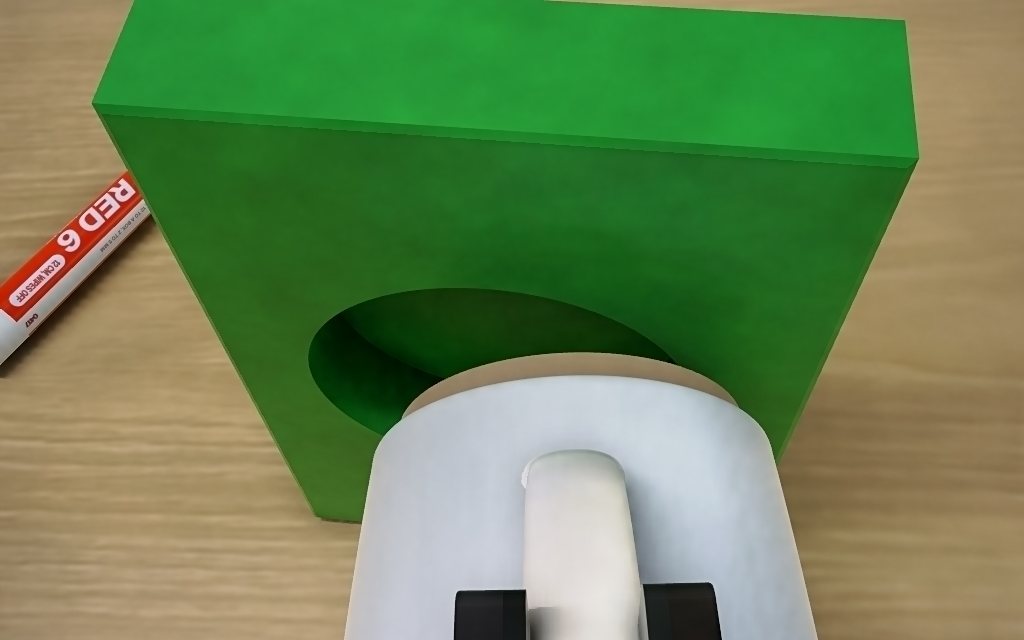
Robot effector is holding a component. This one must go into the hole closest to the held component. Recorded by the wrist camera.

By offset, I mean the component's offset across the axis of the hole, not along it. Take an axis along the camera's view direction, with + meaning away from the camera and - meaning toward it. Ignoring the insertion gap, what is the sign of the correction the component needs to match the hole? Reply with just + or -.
+
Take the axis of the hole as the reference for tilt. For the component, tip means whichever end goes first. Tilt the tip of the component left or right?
Right
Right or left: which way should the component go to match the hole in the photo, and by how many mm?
Left, 16 mm
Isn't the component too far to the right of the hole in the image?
Yes
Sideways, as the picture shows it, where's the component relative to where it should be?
Too far right
